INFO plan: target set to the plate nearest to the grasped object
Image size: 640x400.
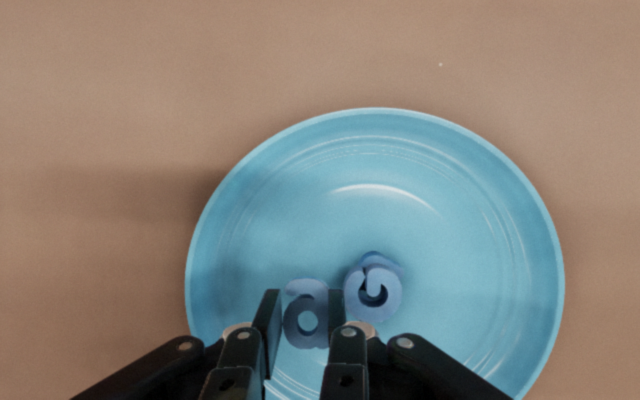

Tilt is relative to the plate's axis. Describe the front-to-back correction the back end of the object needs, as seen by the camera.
Leaning away from the camera
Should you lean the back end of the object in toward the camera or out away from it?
away
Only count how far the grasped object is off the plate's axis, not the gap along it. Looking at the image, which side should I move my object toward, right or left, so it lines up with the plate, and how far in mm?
Right, 32.0 mm
